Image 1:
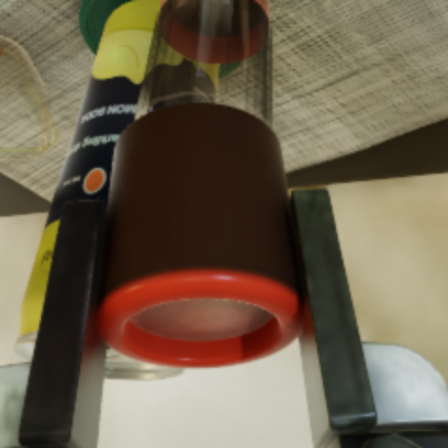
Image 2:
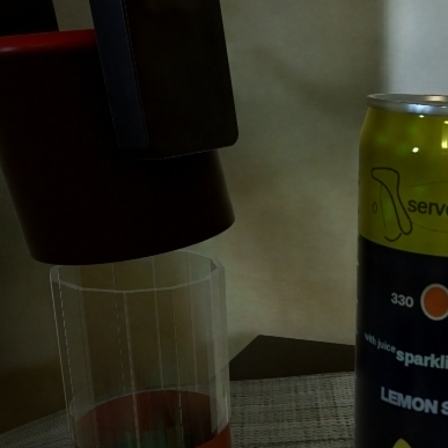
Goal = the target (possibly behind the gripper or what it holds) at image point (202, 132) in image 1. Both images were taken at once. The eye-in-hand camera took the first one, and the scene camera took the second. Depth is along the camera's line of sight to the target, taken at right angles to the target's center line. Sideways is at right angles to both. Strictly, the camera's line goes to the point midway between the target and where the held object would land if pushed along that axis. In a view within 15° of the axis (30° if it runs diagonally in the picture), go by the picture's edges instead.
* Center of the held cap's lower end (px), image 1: [198, 158]
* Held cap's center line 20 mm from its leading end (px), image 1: [198, 240]
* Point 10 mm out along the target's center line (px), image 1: [198, 170]
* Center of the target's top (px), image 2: [140, 268]
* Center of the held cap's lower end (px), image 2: [137, 234]
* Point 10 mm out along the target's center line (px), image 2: [136, 219]
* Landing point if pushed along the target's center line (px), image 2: [140, 268]
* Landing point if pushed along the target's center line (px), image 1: [201, 132]
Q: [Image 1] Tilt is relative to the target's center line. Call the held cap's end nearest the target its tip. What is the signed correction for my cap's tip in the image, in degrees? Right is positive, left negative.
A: 5°
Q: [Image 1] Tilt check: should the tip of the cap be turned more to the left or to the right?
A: right
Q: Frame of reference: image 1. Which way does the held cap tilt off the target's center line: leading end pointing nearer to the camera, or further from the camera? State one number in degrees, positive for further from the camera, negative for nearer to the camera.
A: 7
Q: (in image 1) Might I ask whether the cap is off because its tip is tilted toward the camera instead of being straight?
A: No
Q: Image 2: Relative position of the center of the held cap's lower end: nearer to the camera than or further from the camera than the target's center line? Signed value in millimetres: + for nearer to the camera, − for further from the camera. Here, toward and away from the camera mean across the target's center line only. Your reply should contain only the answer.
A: 0.3
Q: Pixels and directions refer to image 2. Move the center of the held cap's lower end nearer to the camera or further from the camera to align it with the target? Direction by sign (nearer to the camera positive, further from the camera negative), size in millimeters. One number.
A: -0.3
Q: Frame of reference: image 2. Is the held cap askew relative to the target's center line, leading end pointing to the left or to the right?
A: Right
